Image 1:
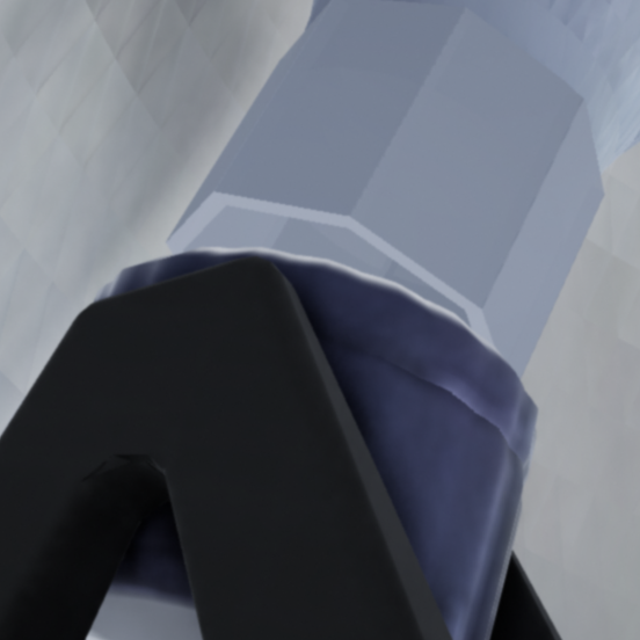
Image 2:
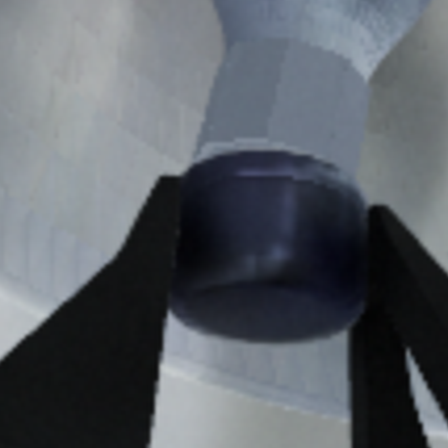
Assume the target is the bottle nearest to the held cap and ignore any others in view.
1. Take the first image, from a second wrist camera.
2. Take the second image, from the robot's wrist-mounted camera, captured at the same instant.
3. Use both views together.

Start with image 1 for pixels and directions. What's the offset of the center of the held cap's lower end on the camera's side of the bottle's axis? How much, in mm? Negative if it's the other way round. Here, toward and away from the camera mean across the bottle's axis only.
-0.2
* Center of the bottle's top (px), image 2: (271, 176)
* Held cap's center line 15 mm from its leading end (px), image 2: (264, 267)
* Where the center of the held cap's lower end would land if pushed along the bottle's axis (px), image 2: (272, 177)
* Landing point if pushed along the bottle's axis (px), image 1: (336, 320)
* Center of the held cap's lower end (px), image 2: (269, 192)
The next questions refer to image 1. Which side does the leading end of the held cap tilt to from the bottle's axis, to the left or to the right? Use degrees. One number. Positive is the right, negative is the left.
-10.5
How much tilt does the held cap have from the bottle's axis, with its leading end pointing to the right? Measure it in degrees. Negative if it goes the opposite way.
-10.5
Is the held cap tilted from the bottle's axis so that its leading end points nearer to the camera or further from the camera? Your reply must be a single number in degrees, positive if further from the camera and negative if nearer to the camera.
-0.6
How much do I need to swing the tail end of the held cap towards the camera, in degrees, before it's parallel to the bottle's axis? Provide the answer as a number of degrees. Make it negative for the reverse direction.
0.6
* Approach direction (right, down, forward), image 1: [0.44, -0.79, 0.43]
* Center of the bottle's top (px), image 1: (336, 319)
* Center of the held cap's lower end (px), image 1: (319, 353)
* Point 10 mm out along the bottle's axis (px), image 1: (278, 425)
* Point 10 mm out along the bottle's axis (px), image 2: (260, 227)
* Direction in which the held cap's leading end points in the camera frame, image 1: [0.28, -0.86, 0.42]
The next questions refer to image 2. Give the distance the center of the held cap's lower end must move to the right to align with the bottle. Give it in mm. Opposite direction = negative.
-0.2
